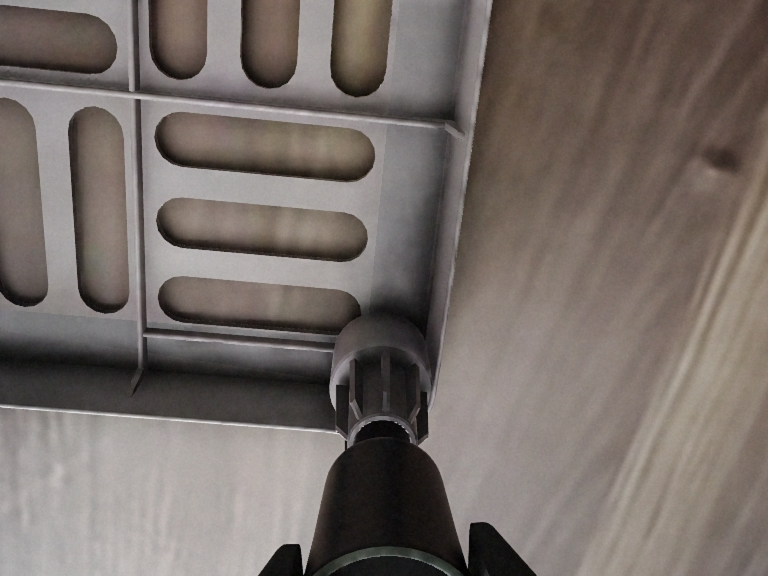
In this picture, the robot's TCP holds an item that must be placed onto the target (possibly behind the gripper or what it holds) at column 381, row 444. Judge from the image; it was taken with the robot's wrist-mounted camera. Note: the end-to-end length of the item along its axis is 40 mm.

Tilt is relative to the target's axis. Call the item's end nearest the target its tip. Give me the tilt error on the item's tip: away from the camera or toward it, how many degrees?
Away from the camera, 8.0°
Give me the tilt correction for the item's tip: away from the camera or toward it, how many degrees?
Toward the camera, 8.0°
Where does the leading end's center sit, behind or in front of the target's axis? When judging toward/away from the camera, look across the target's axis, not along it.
behind
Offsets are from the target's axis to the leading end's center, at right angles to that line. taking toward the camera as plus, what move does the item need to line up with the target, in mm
+4 mm
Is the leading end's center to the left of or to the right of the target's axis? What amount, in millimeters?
0 mm
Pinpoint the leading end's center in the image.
[384, 488]
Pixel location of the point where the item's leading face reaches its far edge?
[385, 540]
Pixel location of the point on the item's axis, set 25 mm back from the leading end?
[386, 569]
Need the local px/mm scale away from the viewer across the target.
4.2
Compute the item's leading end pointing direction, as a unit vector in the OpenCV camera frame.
[-0.01, -0.22, 0.98]
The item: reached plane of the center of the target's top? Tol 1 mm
no
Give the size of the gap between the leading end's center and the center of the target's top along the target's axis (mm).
8 mm
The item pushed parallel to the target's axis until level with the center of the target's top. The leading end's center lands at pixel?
[383, 463]
